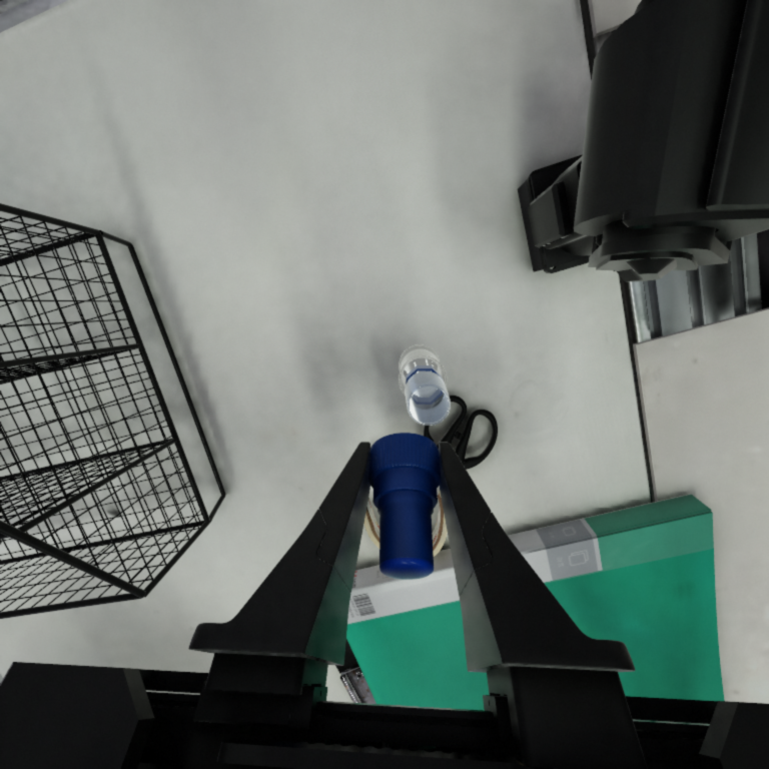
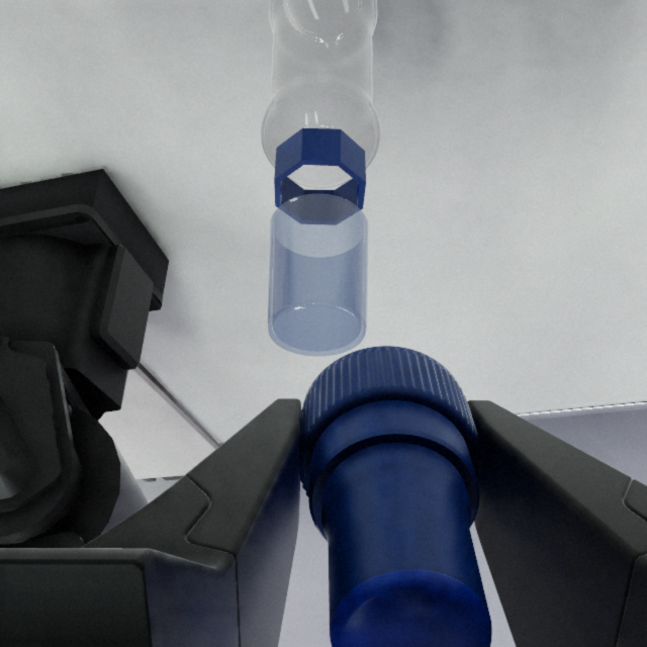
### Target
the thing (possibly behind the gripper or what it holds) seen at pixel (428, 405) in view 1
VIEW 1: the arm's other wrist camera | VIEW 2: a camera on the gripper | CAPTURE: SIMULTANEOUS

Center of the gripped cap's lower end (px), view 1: (404, 452)
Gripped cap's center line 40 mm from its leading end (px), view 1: (406, 555)
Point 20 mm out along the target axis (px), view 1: (432, 419)
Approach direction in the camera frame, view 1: [0.06, -0.22, 0.97]
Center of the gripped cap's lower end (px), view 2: (383, 419)
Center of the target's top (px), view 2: (316, 333)
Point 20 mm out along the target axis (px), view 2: (315, 422)
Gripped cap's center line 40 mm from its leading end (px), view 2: (407, 606)
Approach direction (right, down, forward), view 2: [0.01, -0.84, 0.55]
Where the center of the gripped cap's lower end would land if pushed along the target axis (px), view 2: (378, 299)
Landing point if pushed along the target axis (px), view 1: (404, 430)
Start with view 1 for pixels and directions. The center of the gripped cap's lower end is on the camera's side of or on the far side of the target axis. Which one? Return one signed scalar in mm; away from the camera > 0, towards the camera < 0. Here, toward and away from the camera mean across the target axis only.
+11.2
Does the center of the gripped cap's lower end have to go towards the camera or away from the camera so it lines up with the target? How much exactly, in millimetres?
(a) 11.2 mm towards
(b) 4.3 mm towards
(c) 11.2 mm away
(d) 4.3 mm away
a
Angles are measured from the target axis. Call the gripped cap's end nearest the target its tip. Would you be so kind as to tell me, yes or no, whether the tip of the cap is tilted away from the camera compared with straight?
No
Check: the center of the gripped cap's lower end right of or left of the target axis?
Left
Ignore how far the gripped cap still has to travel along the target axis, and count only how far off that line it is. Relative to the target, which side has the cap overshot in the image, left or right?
Left
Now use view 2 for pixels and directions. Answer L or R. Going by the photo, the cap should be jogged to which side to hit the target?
L
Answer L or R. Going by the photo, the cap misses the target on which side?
R
